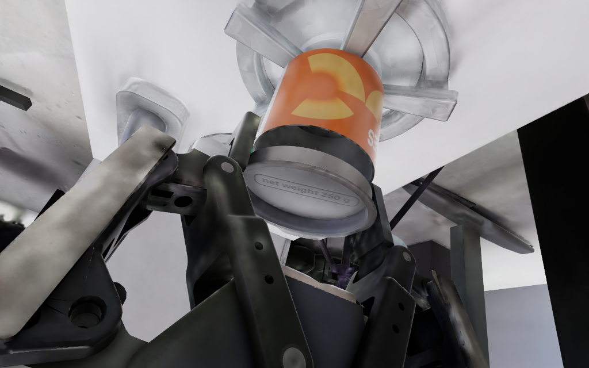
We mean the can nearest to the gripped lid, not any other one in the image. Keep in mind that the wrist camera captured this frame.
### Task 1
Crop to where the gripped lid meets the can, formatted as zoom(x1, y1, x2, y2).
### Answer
zoom(190, 40, 430, 280)
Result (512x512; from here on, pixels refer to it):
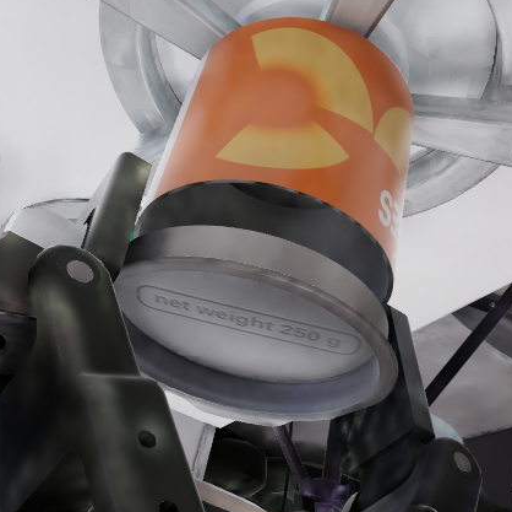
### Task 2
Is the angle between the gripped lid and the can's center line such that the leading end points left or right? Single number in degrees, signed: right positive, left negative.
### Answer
0
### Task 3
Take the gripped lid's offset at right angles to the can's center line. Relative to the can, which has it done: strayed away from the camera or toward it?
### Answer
toward
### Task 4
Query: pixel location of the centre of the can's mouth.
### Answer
(259, 270)
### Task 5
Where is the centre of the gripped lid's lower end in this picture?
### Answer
(244, 315)
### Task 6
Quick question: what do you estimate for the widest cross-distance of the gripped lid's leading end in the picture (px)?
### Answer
286 px
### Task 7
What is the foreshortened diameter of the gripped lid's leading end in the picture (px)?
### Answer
142 px
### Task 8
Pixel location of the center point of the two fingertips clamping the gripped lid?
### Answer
(253, 254)
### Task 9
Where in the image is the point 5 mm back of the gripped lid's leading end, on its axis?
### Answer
(239, 335)
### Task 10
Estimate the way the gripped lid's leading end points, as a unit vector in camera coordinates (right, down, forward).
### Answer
[0.23, -0.84, 0.49]
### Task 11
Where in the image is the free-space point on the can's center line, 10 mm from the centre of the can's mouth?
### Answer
(251, 304)
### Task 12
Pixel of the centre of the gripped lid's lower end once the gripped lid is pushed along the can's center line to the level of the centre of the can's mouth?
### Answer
(263, 239)
